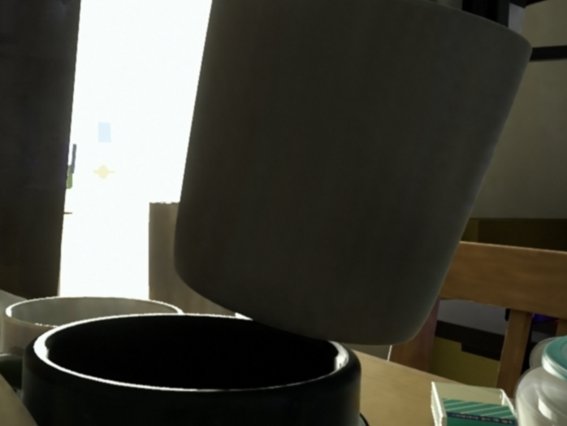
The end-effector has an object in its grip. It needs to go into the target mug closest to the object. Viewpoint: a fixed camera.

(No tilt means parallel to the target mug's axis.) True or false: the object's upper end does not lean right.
false
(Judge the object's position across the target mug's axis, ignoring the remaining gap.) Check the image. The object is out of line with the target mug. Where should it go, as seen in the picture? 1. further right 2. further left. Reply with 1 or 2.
2
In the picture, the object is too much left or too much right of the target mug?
Too much right
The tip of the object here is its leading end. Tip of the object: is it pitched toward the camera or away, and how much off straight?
Away, 7°
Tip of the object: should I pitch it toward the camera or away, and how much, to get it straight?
Toward, 7°
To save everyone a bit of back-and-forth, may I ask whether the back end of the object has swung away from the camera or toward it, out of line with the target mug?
Toward
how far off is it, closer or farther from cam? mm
farther, 14.5 mm
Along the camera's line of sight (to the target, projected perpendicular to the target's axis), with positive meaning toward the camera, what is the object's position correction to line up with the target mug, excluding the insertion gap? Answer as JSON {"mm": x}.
{"mm": 14.5}
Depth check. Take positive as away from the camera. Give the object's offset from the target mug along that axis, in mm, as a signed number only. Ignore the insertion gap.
+14.5
